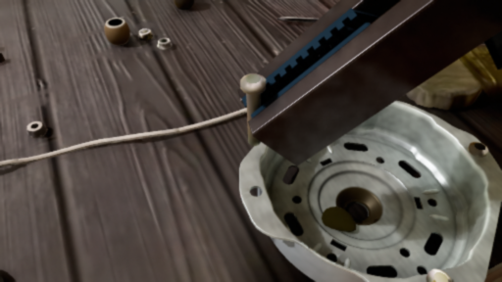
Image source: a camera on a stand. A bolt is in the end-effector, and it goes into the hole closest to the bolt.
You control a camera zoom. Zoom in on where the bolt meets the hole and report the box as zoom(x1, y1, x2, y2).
zoom(160, 40, 350, 230)
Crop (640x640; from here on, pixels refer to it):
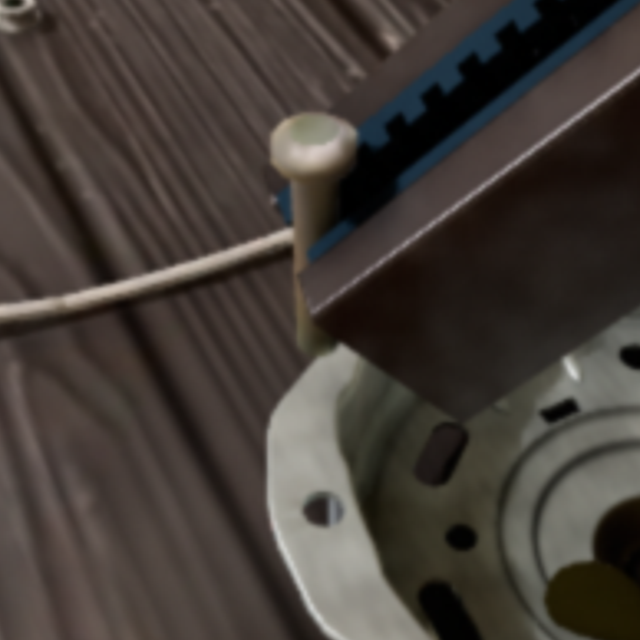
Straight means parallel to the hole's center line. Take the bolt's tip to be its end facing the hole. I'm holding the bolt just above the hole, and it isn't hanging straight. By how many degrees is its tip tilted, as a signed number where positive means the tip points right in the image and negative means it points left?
3°
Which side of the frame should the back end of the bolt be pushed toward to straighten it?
Right
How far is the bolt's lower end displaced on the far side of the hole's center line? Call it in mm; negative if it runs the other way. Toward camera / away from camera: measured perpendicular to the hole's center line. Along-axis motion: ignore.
2.8
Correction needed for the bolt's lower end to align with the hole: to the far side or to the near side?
near side
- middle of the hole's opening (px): [323, 508]
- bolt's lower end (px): [318, 345]
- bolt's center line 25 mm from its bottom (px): [314, 140]
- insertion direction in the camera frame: [-0.03, 0.69, 0.72]
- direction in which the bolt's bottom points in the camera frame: [0.02, 0.68, 0.73]
